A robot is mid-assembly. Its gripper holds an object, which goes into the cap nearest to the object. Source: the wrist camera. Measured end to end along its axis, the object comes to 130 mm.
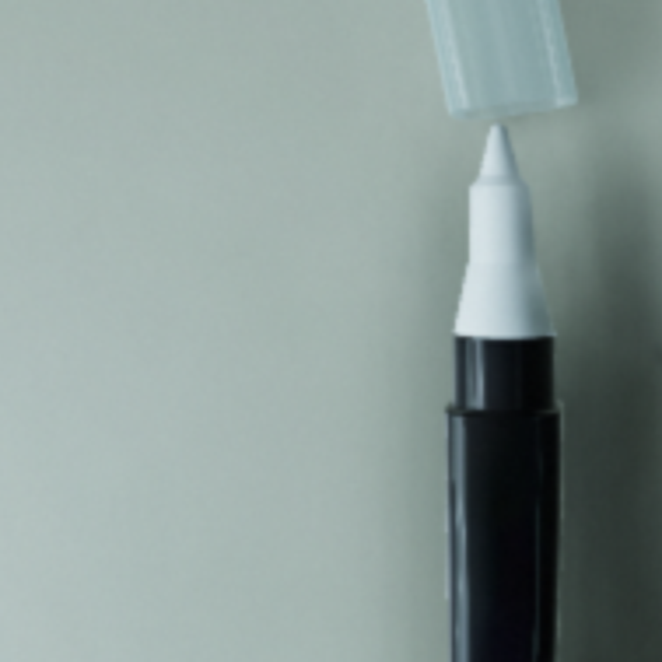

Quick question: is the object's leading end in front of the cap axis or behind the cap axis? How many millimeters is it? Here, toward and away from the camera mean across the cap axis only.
Unclear from this view: probably between 8.0 mm in front and 4.0 mm behind. I'd look again from closer, or from another side.

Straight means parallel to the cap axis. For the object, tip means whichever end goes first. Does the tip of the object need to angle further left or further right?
Further left

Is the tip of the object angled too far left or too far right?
Too far right

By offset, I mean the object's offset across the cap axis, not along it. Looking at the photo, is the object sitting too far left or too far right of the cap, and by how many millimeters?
Too far left, 1.6 mm

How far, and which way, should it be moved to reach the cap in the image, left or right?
1.6 mm right
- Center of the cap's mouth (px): (515, 108)
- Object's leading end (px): (498, 122)
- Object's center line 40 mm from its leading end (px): (505, 592)
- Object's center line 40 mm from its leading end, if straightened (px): (569, 589)
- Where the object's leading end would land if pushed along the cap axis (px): (495, 106)
